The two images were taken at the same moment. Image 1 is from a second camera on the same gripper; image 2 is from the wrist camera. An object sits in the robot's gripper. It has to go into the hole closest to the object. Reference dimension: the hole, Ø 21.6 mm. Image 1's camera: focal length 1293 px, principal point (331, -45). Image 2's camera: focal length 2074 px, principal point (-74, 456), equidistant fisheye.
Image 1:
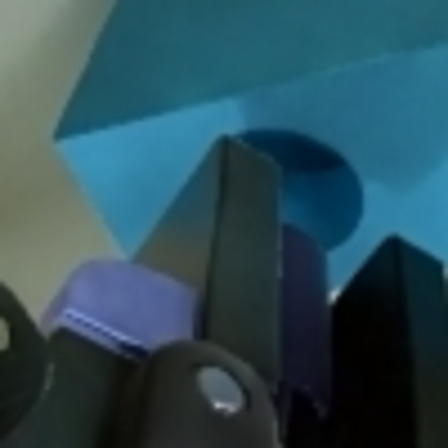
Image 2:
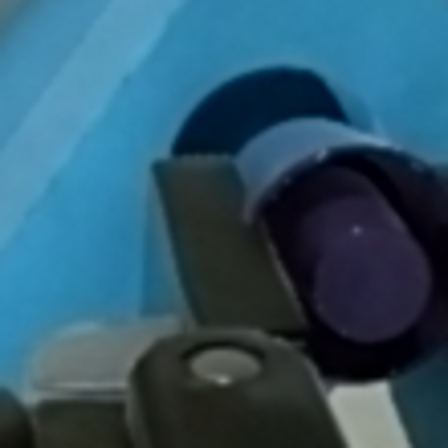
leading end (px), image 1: (264, 266)
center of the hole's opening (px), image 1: (278, 196)
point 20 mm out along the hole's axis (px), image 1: (251, 318)
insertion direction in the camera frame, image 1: [0.12, -0.52, 0.85]
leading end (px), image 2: (307, 206)
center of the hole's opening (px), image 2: (281, 183)
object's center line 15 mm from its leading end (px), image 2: (339, 244)
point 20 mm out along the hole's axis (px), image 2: (329, 220)
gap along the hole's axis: 12.0 mm
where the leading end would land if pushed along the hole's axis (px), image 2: (280, 185)
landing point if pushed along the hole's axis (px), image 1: (279, 196)
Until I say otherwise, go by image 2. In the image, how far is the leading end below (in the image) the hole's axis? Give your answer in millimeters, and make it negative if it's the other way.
0.1
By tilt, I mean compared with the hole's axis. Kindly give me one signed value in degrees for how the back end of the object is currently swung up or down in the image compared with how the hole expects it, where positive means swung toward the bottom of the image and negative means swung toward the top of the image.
+2°
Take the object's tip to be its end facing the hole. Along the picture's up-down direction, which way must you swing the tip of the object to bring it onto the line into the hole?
Downward
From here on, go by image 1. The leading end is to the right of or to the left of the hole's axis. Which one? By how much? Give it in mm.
0.2 mm right
